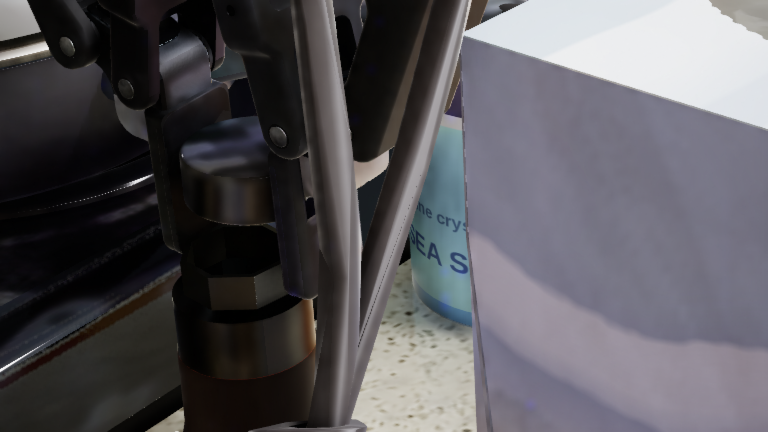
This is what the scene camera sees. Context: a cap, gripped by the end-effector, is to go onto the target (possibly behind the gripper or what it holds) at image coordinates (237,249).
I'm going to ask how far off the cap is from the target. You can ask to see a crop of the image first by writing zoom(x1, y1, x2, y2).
zoom(120, 80, 360, 320)
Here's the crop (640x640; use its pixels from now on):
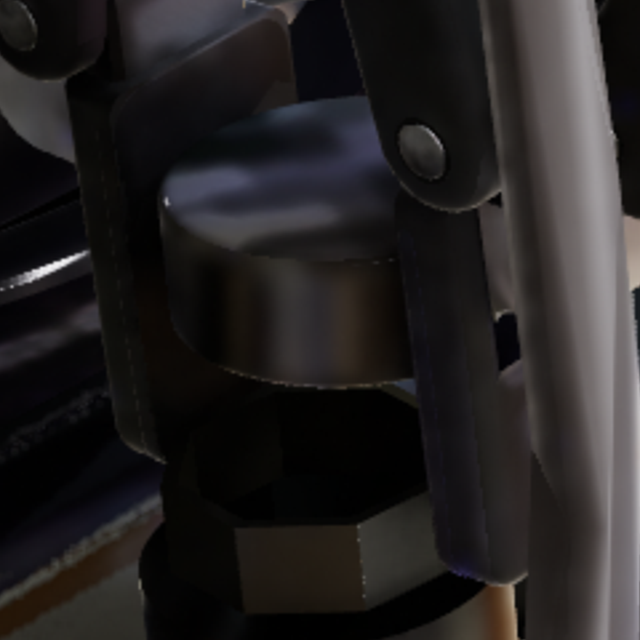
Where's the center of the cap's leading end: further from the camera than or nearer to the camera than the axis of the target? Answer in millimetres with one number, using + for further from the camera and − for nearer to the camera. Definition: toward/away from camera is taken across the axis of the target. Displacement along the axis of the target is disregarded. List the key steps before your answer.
Leading end at [359, 303], target at [312, 453]
Gap along the axis ≈ 13.5 mm
Pushed straight on, it lands at [373, 440]
Its miss has a component of 6.5 px further from the camera
Scale that way ≈ 5.57 px/mm
Offset = 6.5 / 5.57 = 1.2 mm
Answer: 1.2
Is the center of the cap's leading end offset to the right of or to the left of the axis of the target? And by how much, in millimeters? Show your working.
Leading end at [359, 303], target at [312, 453]
Gap along the axis ≈ 13.5 mm
Pushed straight on, it lands at [373, 440]
Its miss has a component of 61.7 px to the right
Scale that way ≈ 11.54 px/mm
Offset = 61.7 / 11.54 = 5.3 mm
Answer: 5.3 mm right
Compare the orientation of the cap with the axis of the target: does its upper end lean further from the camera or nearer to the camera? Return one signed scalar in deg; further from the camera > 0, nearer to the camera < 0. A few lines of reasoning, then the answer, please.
If it were straight, the cap would be seen about 63° from end-on
It's seen about 63° from end-on
Its upper end leans 63 - 63 = 0°
Answer: 0
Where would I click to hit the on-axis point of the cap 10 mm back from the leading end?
[350, 198]
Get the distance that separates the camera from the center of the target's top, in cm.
44.5 cm
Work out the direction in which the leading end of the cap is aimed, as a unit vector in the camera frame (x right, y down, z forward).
[0.05, 0.88, 0.47]
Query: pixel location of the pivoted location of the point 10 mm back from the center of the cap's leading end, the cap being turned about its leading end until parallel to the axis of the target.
[349, 198]
